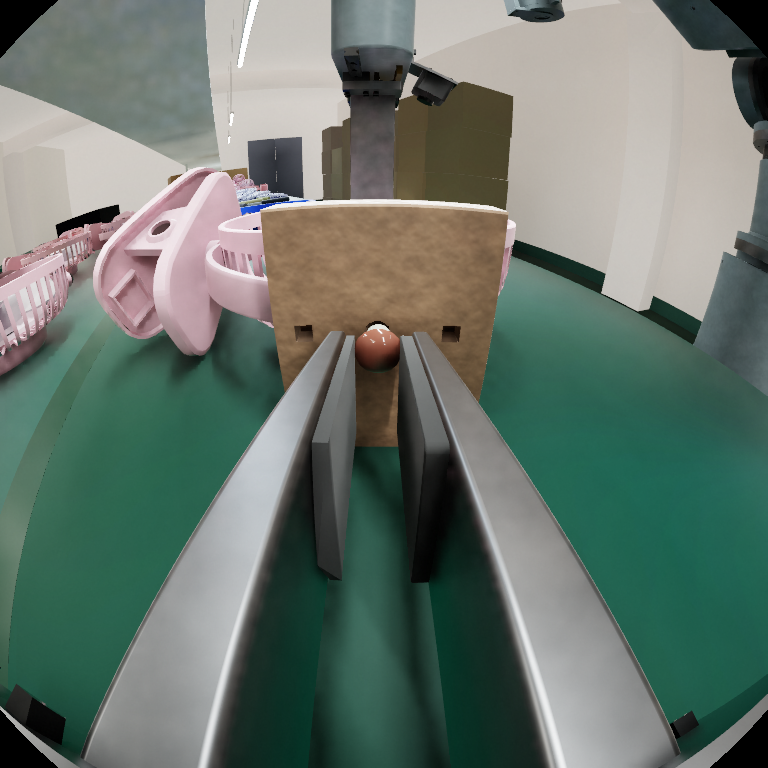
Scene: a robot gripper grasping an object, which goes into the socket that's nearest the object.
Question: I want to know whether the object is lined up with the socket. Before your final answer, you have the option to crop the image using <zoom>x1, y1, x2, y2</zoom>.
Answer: <zoom>340, 280, 440, 380</zoom>
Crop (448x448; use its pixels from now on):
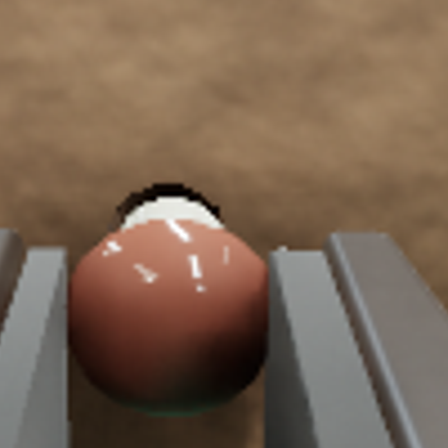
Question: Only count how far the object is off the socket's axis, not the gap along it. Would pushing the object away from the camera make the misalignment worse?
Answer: No
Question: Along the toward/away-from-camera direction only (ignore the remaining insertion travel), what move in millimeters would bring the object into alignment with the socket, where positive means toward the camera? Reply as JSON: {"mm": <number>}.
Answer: {"mm": -1.5}
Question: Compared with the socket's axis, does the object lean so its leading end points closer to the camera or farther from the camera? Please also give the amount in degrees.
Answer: 0 degrees
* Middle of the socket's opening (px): (167, 238)
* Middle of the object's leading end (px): (171, 247)
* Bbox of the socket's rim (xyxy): [108, 185, 226, 290]
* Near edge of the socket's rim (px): (168, 184)
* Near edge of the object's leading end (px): (172, 197)
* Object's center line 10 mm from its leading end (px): (171, 325)
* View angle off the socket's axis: 26 degrees
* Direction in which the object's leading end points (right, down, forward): [-0.01, -0.57, 0.82]
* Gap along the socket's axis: 4.3 mm
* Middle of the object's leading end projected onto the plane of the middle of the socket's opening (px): (172, 217)
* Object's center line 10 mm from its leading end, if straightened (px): (170, 325)
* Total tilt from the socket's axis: 0 degrees
